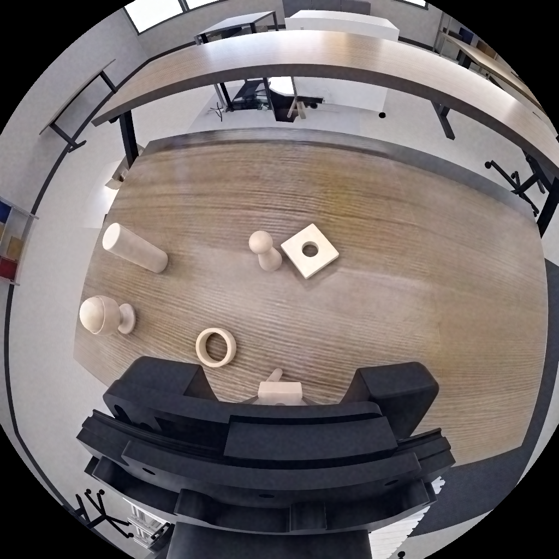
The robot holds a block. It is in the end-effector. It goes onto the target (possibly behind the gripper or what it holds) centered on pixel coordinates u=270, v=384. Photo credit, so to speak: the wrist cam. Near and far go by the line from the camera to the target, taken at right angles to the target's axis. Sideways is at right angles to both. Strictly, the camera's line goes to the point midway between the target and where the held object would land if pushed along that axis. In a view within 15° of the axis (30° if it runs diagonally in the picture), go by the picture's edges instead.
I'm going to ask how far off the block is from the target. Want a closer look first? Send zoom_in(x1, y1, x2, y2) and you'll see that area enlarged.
zoom_in(230, 360, 330, 460)
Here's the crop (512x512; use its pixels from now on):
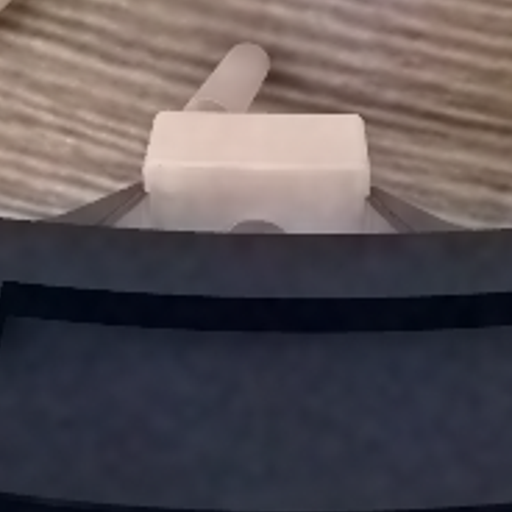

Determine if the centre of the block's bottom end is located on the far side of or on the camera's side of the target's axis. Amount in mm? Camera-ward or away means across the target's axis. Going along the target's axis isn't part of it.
4.1 mm to the far side

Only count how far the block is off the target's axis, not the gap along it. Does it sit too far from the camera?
Yes.

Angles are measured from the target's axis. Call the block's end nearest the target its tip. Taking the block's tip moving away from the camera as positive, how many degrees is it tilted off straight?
-10°

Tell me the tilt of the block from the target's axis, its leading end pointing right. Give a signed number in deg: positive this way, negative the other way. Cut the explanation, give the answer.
-11

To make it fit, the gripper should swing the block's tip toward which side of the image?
Right
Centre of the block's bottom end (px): [258, 194]
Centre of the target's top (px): [206, 125]
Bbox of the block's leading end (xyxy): [154, 109, 363, 268]
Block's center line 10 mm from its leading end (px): [256, 230]
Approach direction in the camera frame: [0.13, 0.22, 0.97]
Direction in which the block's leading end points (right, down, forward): [0.03, -0.02, 1.00]
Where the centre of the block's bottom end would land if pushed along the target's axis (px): [263, 180]
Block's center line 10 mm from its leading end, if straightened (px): [249, 215]
